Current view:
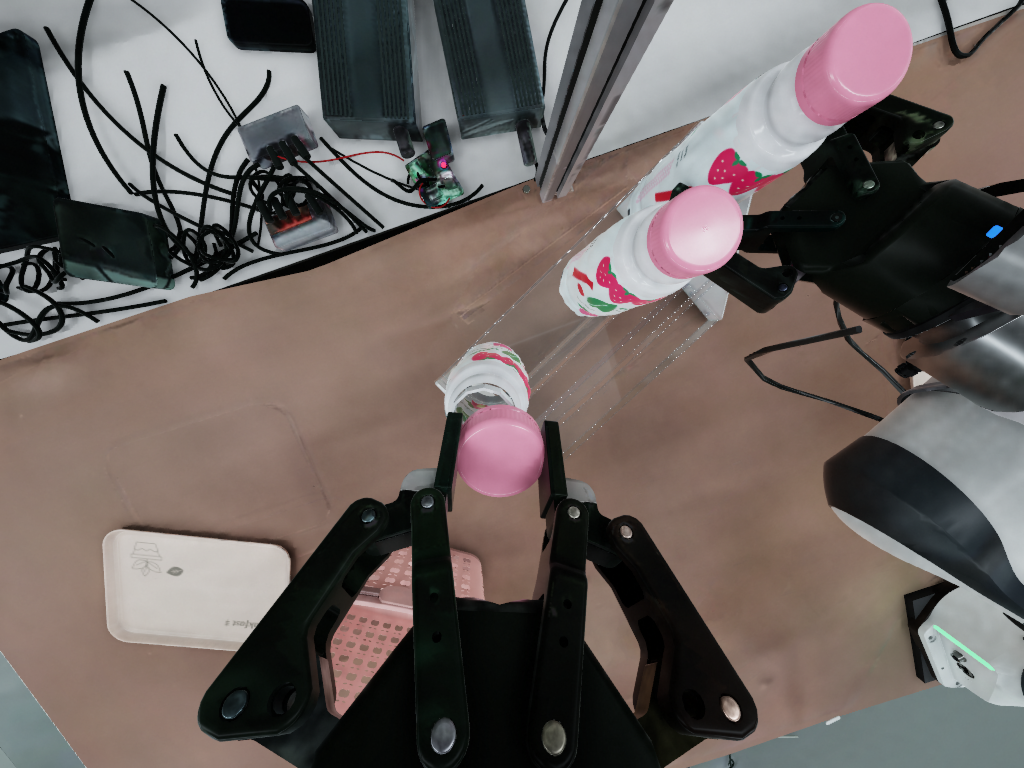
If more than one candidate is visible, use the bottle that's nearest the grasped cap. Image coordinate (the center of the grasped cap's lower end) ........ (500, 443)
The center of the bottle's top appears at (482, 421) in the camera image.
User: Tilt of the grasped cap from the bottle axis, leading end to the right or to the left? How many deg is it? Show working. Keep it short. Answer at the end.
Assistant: Leading end at (500, 443)
10 mm back along its center line: (500, 454)
If it were straight, that would be at (500, 450)
The difference has a component of 0.6 px to the right
At about 2.22 px/mm, that's 0.6 / 2.22 = 0.3 mm
Its back end leans asin(0.3 / 10) = 2° that way, so its leading end points to the left
=> Left, 2°

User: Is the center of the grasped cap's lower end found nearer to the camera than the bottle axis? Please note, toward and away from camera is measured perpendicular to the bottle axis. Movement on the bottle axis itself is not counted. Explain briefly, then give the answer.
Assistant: Leading end at (500, 443), bottle at (482, 421)
Gap along the axis ≈ 10.9 mm
Pushed straight on, it lands at (500, 435)
Its miss has a component of 13.3 px further from the camera
Scale that way ≈ 1.89 px/mm
Offset = 13.3 / 1.89 = 7.0 mm
=> No

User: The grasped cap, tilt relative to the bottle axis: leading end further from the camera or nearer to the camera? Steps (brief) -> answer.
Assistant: Leading end at (500, 443)
10 mm back along its center line: (500, 454)
If it were straight, that would be at (500, 450)
The difference has a component of 3.6 px further from the camera
At about 2.12 px/mm, that's 3.6 / 2.12 = 1.7 mm
Its back end leans asin(1.7 / 10) = 10° that way, so its leading end points nearer to the camera
=> Nearer

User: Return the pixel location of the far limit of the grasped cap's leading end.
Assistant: (497, 478)

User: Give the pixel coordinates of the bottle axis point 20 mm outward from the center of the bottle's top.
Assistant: (480, 433)

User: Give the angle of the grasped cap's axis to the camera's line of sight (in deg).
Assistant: 30°

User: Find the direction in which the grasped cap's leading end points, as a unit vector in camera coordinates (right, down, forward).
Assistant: [-0.05, -0.33, 0.94]
